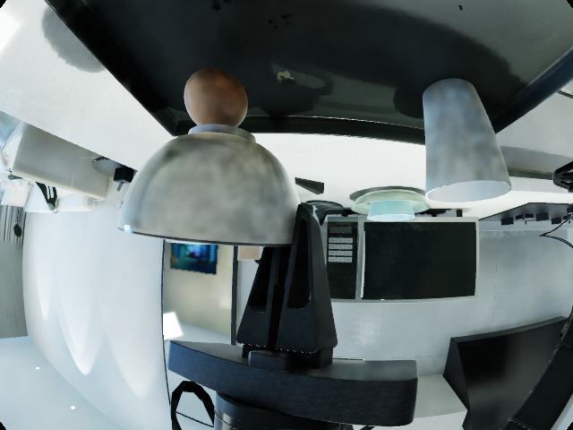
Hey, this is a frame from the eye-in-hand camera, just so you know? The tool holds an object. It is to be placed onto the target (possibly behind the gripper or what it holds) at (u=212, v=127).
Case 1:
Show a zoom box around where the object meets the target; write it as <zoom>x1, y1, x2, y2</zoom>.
<zoom>90, 40, 290, 240</zoom>
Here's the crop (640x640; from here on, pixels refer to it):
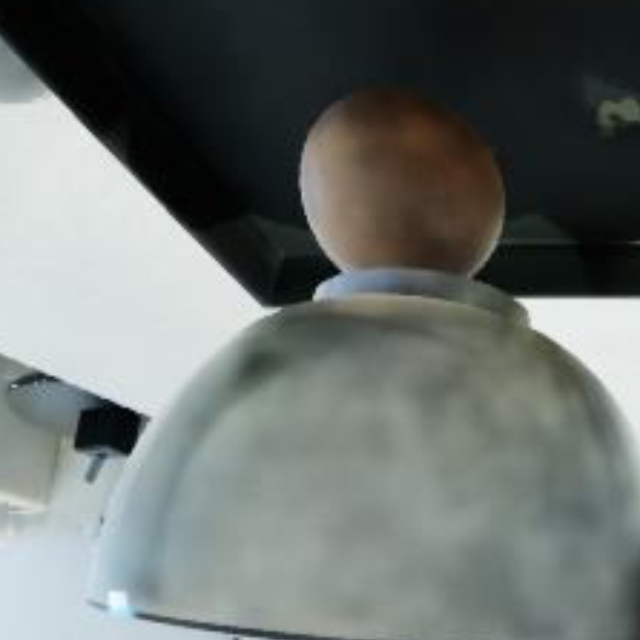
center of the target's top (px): [392, 280]
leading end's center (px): [421, 311]
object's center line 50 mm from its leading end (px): [392, 555]
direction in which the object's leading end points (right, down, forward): [0.08, -1.00, 0.05]
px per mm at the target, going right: 4.5
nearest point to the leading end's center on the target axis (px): [385, 321]
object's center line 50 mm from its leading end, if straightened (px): [393, 553]
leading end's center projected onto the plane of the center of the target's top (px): [428, 269]

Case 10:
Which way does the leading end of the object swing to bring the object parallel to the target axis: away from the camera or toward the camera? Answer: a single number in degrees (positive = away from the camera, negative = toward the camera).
6.1

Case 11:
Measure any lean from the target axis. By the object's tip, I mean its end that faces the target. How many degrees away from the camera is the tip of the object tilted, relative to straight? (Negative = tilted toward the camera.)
-6.1°

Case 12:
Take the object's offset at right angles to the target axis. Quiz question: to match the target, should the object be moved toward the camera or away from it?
Away from it
